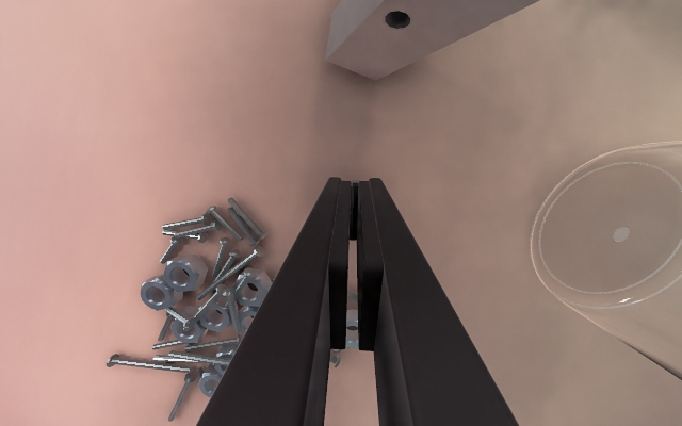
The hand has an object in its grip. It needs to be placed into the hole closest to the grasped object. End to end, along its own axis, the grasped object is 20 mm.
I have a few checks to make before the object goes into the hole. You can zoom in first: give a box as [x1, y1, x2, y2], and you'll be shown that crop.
[210, 0, 520, 310]
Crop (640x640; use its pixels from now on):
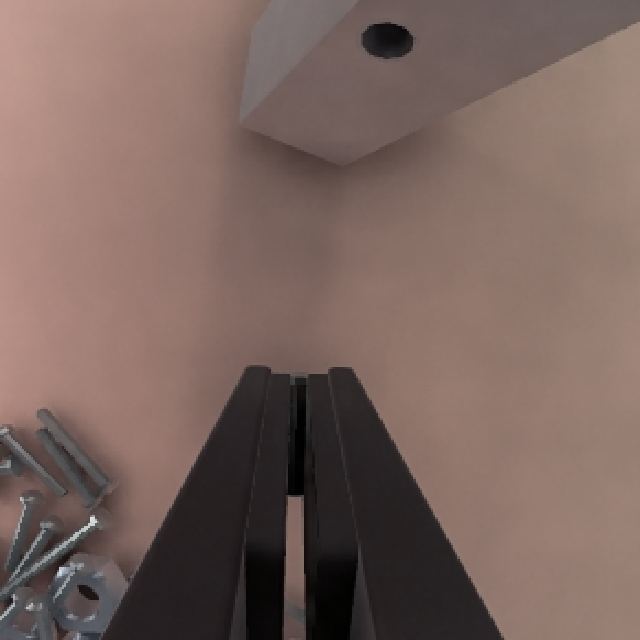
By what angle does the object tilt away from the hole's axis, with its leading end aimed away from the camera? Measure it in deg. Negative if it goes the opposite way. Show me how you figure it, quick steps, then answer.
If it were straight, the object would be seen about 93° from end-on
It's seen about 83° from end-on
Its tail end leans 93 - 83 = 10° nearer to the camera, so its leading end points further from the camera
Final answer: 10
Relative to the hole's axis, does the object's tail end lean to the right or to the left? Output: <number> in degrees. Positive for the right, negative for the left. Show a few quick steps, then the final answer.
Leading end at (298, 370)
20 mm back along its center line: (295, 494)
If it were straight, that would be at (276, 487)
The difference has a component of 20.4 px to the right
At about 6.03 px/mm, that's 20.4 / 6.03 = 3.4 mm
Its tail end leans asin(3.4 / 20) = 10° that way, so its leading end points to the left
Final answer: 10
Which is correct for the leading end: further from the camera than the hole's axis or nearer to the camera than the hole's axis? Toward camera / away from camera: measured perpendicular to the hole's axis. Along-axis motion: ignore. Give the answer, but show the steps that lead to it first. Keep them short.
Leading end at (298, 370), hole at (387, 41)
Gap along the axis ≈ 43.3 mm
Pushed straight in, it lands at (359, 63)
Its miss has a component of 25.2 px further from the camera
Scale that way ≈ 4.85 px/mm
Offset = 25.2 / 4.85 = 5.2 mm
Final answer: Further
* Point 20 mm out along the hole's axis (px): (352, 209)
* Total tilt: 14 degrees
